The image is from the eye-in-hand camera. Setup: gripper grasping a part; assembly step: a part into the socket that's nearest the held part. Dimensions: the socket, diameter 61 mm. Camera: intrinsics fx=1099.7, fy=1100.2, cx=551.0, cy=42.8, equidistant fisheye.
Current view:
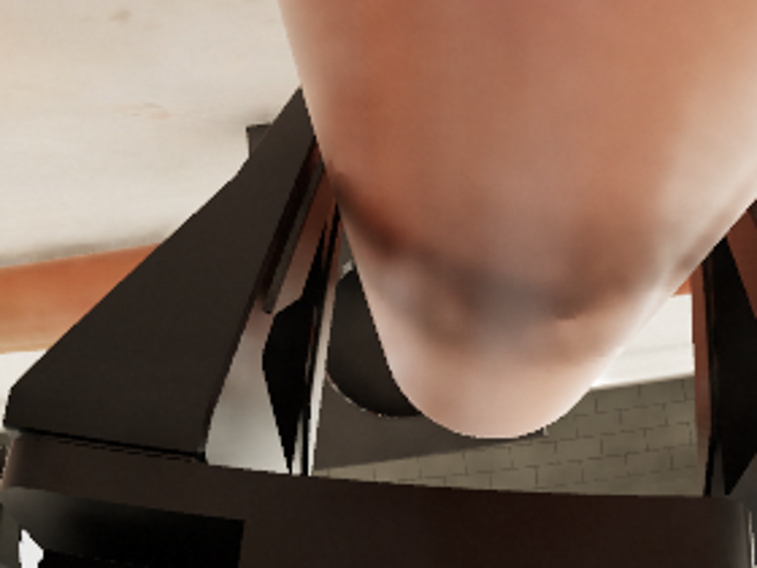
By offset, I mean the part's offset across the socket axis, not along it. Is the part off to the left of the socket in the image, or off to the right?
It's off to the right.
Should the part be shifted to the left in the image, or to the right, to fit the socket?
It should be shifted to the left.
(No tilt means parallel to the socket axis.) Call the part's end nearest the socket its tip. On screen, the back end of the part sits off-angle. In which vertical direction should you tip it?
Down
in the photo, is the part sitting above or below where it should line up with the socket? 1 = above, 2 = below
2
